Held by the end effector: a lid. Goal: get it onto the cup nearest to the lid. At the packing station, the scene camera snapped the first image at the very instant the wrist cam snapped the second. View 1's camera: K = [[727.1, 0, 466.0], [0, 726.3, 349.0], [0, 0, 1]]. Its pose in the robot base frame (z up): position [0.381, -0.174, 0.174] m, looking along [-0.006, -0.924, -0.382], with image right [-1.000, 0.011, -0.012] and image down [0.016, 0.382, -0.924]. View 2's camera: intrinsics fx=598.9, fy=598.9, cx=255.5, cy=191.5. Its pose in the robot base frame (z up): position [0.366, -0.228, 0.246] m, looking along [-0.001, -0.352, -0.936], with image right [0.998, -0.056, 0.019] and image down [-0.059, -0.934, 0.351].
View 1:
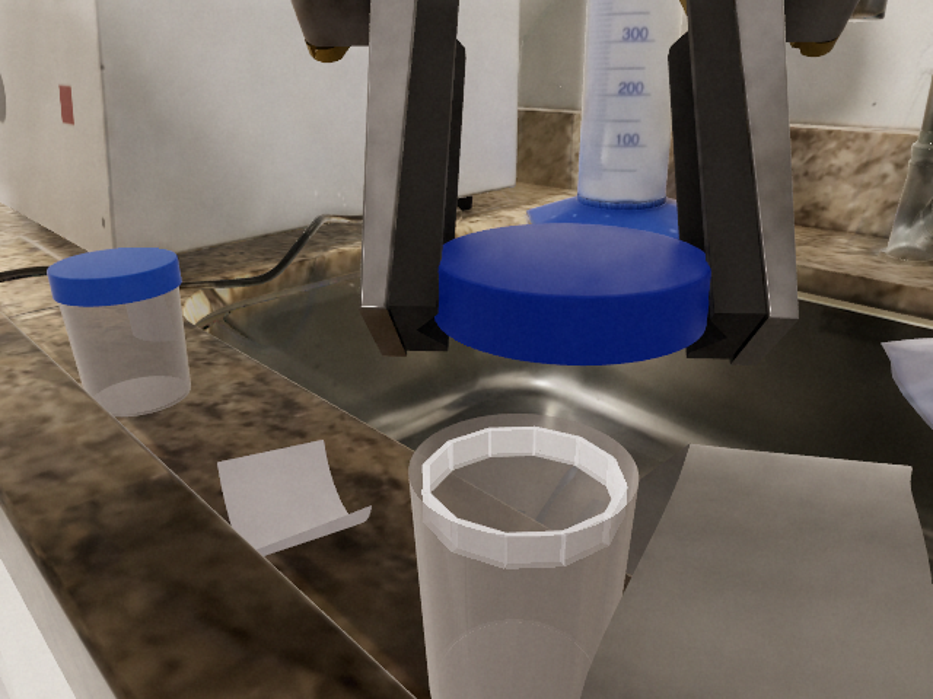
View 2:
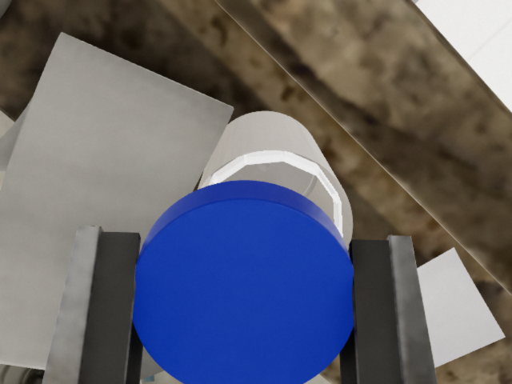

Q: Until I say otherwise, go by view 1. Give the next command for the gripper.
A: Move the lid 0.72 cm to the left and 0.20 cm away from the viewer. Then push it straight on.

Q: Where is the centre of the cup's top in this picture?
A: [522, 474]

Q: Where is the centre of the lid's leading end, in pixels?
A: [567, 311]

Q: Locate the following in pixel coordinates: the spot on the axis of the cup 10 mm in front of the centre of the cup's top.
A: [523, 429]

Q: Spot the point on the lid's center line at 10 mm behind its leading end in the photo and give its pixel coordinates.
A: [569, 254]

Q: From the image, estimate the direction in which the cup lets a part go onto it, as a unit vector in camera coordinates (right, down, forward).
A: [0.01, 0.92, 0.38]

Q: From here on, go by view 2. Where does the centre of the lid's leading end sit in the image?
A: [244, 281]

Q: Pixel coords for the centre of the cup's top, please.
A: [270, 226]

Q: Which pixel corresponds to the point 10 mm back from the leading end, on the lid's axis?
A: [244, 305]

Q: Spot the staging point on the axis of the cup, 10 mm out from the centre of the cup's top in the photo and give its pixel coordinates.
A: [272, 242]

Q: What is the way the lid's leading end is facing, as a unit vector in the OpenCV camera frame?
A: [-0.02, -0.35, 0.94]

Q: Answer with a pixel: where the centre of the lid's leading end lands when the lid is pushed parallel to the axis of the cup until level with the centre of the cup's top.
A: [244, 217]

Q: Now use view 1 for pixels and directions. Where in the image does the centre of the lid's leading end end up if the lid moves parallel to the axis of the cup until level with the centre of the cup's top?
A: [559, 482]
